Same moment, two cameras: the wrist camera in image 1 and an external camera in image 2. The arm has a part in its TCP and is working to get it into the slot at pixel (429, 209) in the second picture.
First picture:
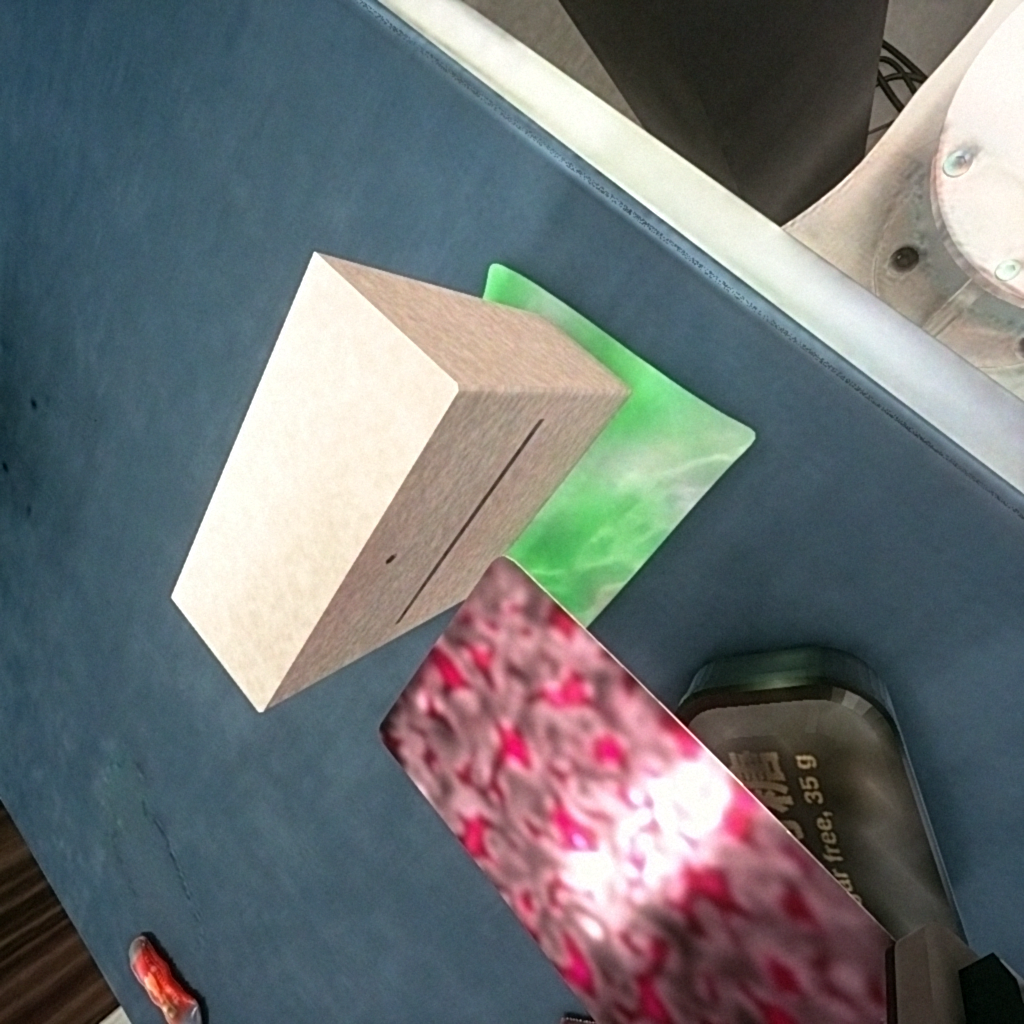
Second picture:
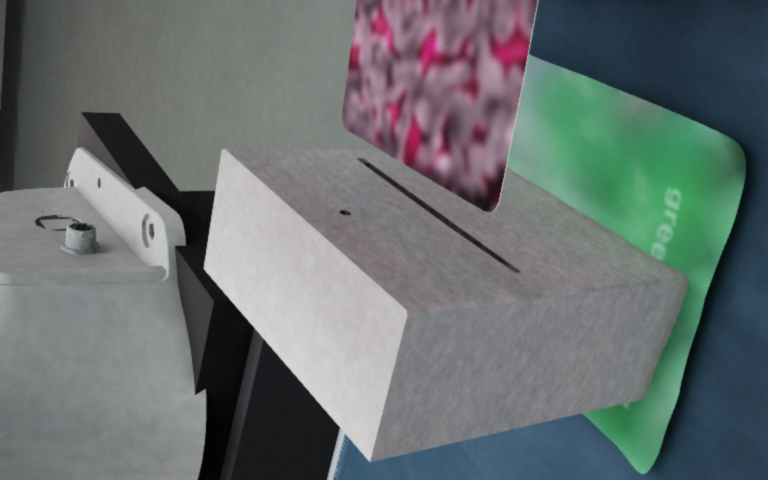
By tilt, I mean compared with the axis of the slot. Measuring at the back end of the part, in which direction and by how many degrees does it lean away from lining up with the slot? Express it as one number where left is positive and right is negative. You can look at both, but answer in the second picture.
+5°
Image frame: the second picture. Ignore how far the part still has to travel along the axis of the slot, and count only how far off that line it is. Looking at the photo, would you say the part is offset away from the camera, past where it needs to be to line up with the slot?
No
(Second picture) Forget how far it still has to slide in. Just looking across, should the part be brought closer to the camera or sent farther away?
farther away
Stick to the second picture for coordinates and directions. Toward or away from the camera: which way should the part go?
Away from the camera
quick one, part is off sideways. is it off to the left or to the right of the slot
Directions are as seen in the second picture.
to the left
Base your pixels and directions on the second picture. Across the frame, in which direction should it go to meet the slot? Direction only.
right
